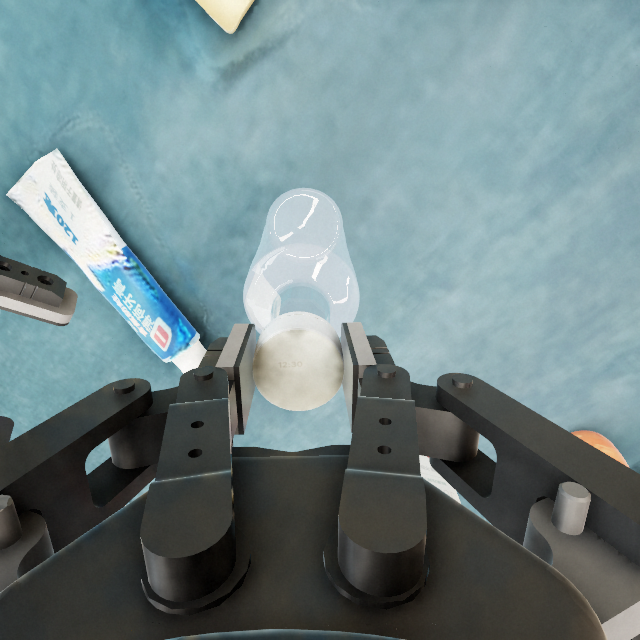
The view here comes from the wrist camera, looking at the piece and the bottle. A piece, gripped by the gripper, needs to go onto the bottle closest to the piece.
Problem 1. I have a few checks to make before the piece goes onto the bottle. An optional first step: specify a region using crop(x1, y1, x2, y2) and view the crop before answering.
crop(220, 280, 380, 440)
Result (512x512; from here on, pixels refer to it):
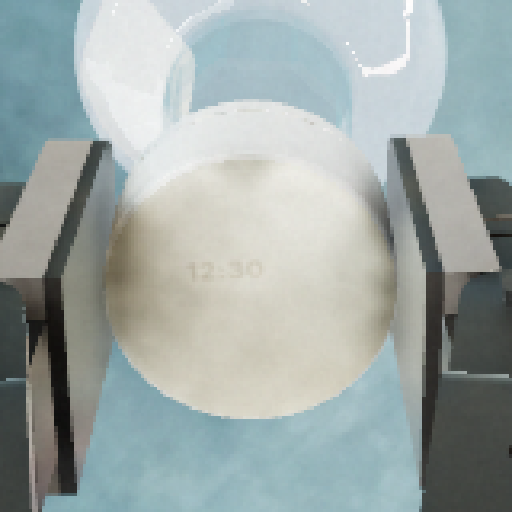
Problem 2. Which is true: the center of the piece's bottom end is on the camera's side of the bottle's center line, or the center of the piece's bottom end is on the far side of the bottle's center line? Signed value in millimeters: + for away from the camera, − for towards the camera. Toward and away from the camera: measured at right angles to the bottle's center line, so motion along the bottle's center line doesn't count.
-0.3
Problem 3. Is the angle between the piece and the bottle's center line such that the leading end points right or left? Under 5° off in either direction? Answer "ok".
ok
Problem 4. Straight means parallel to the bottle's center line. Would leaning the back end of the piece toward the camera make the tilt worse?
Yes
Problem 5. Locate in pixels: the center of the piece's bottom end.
[253, 226]
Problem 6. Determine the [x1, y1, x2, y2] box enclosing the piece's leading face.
[117, 99, 388, 345]
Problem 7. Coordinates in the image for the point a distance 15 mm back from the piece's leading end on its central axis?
[250, 285]
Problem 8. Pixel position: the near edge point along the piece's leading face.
[260, 99]
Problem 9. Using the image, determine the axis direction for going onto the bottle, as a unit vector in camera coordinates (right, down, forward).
[-0.01, -0.44, 0.90]
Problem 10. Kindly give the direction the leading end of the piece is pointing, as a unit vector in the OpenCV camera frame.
[-0.03, -0.35, 0.94]
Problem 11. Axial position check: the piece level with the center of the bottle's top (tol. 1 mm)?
No
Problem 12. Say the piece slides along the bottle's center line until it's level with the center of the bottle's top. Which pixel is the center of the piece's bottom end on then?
[258, 143]
